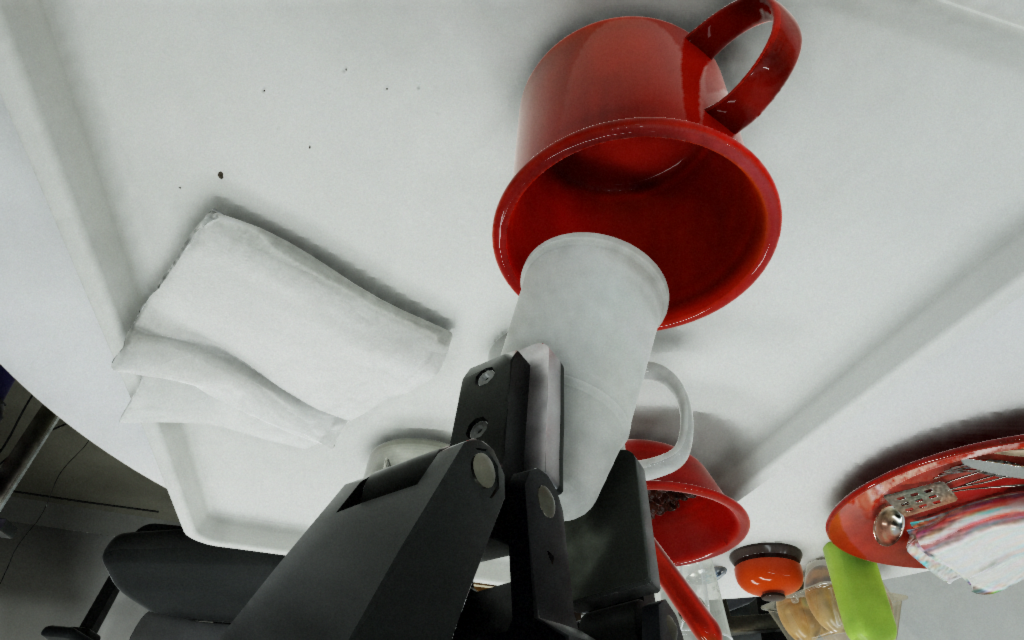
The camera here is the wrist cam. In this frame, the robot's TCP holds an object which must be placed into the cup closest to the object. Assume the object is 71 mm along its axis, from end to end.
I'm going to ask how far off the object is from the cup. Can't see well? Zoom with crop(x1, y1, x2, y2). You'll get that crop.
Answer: crop(360, 0, 970, 610)
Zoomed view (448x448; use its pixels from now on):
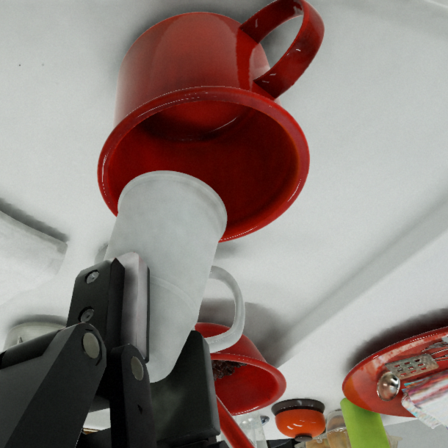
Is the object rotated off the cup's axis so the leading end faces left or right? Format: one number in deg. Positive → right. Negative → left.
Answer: 13
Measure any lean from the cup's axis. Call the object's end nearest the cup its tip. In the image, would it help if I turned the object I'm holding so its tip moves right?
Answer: No
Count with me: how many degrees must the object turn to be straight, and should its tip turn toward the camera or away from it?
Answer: 4 degrees, toward the camera.
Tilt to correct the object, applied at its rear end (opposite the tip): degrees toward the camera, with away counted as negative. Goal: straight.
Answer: -4°
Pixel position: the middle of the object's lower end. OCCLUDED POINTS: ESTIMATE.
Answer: (171, 213)
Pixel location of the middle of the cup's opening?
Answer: (199, 183)
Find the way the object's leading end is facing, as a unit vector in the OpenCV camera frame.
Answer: [0.29, -0.71, 0.64]
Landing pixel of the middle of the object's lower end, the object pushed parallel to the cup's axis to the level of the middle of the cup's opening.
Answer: (170, 182)
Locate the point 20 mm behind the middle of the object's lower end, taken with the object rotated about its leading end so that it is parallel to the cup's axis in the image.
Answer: (173, 251)
